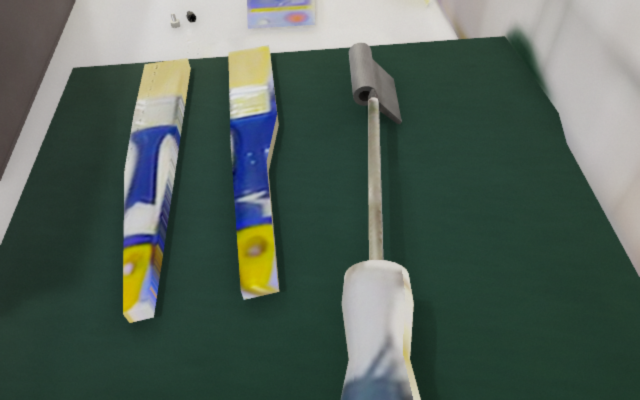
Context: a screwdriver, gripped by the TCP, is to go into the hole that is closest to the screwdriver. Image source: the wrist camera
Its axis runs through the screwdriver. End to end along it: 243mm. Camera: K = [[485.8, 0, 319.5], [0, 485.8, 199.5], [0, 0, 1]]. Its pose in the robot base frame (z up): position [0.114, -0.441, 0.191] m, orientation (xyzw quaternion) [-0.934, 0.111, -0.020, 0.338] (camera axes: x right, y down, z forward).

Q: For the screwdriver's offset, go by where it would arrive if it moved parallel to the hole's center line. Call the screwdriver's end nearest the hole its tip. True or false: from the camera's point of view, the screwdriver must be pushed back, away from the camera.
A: True
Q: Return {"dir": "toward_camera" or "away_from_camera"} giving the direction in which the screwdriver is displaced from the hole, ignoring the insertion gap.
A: {"dir": "toward_camera"}
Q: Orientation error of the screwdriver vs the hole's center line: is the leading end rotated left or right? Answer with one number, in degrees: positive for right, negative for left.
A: 4
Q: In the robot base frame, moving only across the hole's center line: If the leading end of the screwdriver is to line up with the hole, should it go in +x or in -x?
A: -x
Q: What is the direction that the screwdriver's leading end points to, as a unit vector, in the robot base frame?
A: [0.26, 0.96, 0.01]
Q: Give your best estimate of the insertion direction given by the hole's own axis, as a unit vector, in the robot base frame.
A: [0.20, 0.98, 0.00]
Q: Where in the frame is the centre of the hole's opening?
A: [365, 96]
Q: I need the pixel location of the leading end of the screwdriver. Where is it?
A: [373, 90]
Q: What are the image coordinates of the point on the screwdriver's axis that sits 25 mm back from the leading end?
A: [374, 120]
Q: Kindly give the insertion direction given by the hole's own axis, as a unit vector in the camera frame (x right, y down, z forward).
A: [-0.02, -0.77, 0.64]
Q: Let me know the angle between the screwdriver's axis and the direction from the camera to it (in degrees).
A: 38
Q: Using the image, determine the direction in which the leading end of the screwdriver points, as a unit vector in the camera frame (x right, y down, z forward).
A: [0.05, -0.78, 0.63]
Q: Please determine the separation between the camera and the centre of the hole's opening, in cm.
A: 28.7 cm
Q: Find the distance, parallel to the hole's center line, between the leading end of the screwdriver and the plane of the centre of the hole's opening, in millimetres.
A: 2.6 mm
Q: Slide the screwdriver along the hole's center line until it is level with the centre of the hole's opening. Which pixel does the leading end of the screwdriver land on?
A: [372, 87]
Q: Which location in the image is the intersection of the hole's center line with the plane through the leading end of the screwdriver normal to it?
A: [365, 99]
